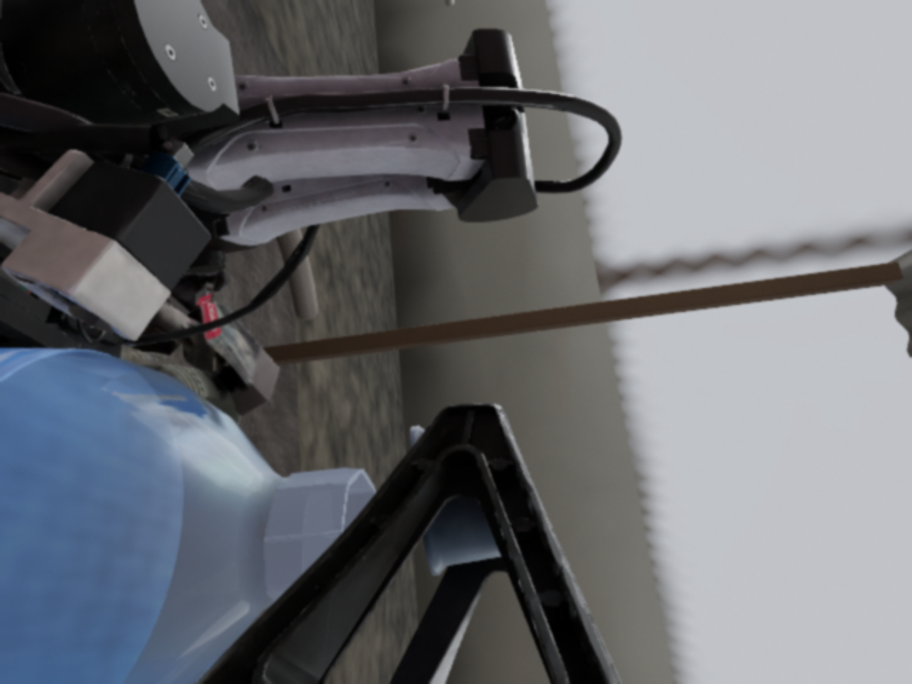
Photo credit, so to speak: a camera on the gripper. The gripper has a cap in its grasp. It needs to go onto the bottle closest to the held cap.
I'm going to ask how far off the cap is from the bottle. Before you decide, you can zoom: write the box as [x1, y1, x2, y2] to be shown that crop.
[230, 330, 580, 680]
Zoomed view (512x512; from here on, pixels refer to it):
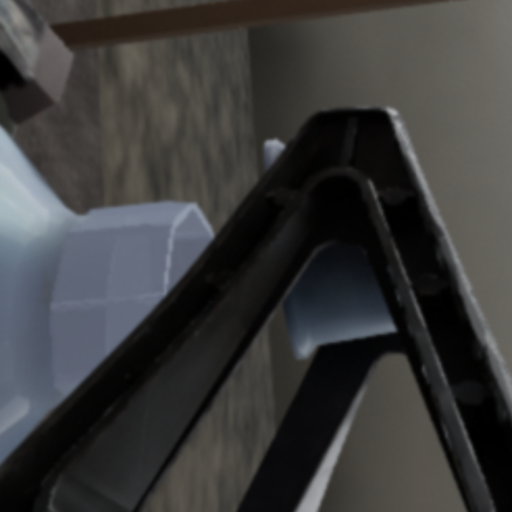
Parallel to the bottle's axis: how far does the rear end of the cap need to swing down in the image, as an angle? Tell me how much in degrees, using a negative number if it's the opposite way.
4
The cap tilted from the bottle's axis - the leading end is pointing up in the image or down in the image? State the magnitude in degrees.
down, 4°
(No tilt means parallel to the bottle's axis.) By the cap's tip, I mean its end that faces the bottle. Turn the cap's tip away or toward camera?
away
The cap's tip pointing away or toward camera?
toward
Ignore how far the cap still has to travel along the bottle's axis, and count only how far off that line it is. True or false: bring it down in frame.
True
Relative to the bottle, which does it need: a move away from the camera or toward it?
toward
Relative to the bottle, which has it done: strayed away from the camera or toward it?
away
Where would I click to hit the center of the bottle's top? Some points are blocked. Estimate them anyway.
[197, 296]
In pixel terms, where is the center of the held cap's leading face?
[281, 246]
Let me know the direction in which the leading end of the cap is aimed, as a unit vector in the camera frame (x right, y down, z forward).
[-0.99, 0.16, -0.03]
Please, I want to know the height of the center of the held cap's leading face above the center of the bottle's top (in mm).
12 mm
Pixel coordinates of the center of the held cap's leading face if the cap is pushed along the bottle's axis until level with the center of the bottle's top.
[208, 254]
